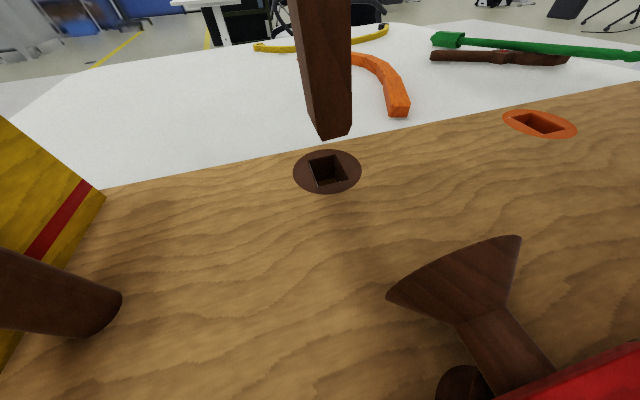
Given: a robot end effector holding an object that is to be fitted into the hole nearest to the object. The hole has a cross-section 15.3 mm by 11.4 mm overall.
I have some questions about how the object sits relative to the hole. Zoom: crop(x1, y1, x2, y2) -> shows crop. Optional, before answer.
crop(200, 0, 450, 250)
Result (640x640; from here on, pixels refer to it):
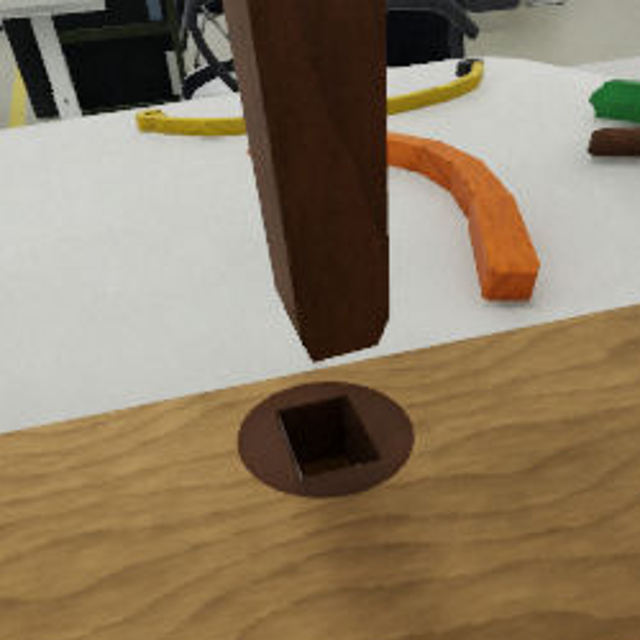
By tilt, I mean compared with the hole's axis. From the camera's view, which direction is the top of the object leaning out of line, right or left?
Left
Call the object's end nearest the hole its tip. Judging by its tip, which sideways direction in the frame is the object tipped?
Right
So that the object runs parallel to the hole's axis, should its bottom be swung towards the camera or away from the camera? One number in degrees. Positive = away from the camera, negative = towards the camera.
0
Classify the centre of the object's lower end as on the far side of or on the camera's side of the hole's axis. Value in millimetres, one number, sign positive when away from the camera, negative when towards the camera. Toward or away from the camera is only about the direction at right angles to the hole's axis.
0.2
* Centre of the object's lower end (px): (331, 331)
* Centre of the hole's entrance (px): (324, 433)
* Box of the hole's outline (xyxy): [277, 397, 377, 475]
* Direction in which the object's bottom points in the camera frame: [0.13, 0.65, 0.75]
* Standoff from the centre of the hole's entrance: 17.3 mm
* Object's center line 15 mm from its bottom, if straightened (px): (329, 207)
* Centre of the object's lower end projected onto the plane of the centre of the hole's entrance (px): (334, 432)
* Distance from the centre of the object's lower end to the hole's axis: 1.5 mm
